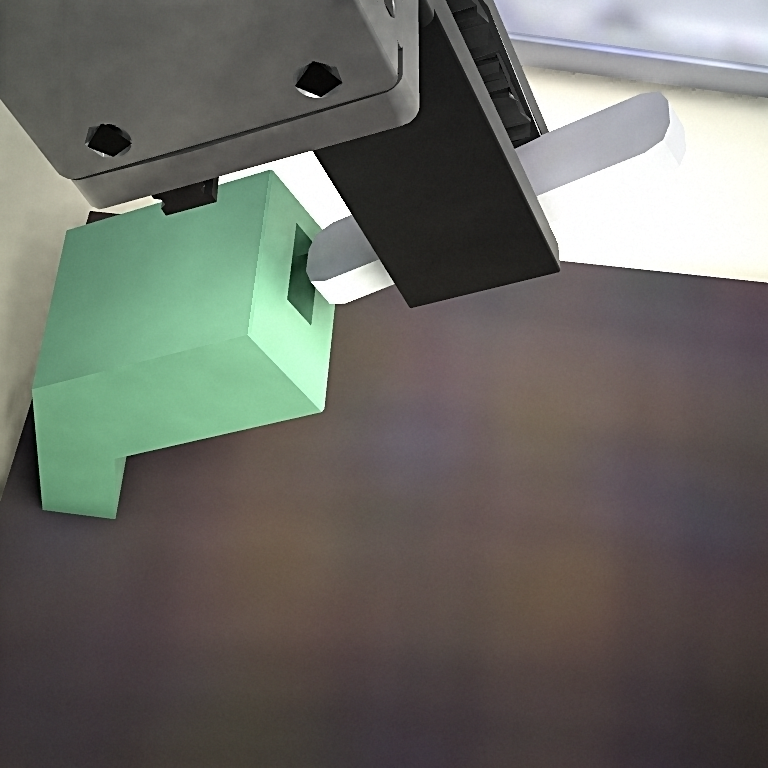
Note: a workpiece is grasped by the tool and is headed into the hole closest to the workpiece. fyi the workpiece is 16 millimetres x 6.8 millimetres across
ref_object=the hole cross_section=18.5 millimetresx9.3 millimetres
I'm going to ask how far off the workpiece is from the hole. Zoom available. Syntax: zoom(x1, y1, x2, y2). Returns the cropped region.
zoom(240, 70, 600, 430)
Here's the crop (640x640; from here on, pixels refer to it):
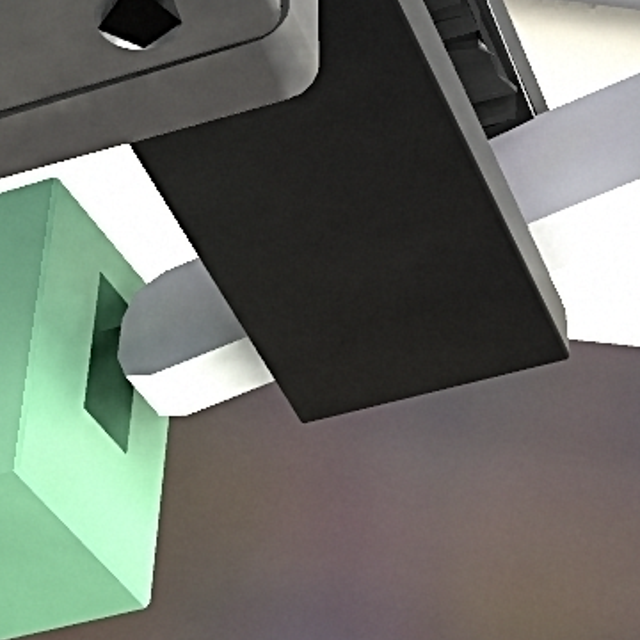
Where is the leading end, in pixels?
[137, 357]
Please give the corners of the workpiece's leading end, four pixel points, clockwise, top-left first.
[125, 296], [158, 335], [149, 420], [114, 381]
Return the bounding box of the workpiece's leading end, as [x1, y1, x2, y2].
[114, 296, 158, 420]
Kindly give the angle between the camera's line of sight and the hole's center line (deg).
64 deg
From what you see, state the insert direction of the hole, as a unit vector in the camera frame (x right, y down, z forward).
[-0.89, 0.20, 0.42]
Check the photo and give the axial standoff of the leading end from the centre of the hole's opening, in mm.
2.7 mm
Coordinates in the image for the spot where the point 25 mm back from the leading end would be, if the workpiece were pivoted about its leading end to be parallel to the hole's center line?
[344, 302]
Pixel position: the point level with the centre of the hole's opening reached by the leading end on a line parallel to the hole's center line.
[115, 363]
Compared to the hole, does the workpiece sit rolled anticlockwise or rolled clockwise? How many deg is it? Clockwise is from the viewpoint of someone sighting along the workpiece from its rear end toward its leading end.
Clockwise, 7 deg
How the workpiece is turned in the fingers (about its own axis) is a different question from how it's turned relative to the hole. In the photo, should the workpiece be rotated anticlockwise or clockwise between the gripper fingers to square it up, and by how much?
It should be rotated 6° anticlockwise between the fingers.
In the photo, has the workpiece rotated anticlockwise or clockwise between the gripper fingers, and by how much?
It has rotated 6° clockwise between the fingers.
